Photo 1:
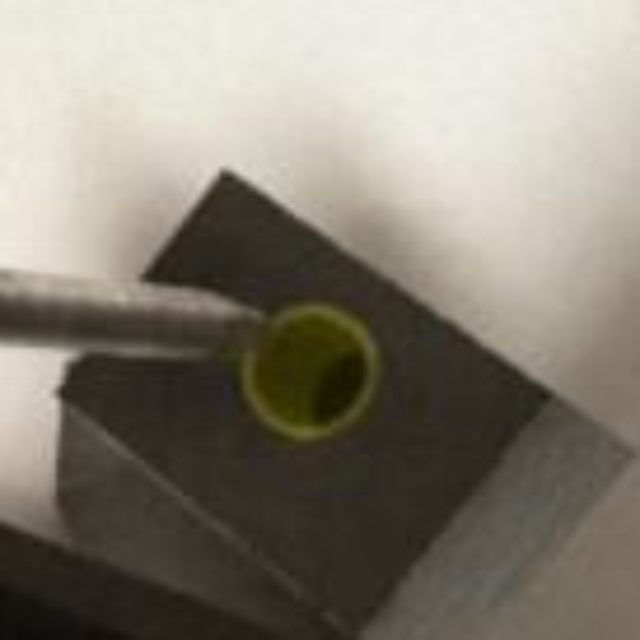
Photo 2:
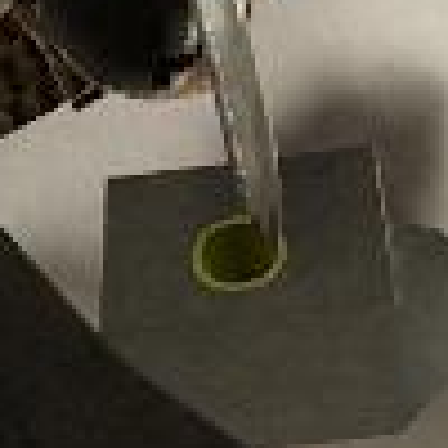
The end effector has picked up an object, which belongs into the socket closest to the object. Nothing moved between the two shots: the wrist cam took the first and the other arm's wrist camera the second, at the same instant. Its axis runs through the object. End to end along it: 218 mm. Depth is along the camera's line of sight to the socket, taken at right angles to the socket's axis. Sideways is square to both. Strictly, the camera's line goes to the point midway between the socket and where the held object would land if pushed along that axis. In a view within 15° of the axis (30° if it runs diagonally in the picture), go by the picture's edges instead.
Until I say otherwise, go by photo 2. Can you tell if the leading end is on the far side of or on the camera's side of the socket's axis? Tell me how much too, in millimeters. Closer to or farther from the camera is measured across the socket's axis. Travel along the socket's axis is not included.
1.3 mm to the camera's side
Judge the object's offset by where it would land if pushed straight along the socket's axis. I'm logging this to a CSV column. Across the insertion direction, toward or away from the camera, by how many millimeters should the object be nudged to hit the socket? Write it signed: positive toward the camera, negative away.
-1.3
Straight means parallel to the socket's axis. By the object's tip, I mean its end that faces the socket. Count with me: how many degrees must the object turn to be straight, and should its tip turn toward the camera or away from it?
9.8 degrees, away from the camera.
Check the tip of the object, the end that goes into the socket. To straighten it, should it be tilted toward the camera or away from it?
Away from it
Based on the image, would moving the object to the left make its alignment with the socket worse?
No
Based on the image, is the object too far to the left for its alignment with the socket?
No
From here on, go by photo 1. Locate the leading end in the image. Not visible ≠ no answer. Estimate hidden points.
[276, 332]
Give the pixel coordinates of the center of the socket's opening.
[309, 371]
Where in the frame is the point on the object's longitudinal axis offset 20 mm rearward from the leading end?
[172, 323]
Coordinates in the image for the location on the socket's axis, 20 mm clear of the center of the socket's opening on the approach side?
[218, 319]
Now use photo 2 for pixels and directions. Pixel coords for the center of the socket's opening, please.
[239, 252]
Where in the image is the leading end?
[273, 251]
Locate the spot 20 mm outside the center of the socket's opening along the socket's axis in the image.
[219, 136]
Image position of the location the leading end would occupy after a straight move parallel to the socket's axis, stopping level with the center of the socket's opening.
[273, 255]
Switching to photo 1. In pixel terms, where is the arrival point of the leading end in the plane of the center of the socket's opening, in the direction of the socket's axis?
[279, 334]
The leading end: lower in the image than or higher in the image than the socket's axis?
higher
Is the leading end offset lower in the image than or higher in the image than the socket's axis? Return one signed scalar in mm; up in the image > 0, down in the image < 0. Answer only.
1.4
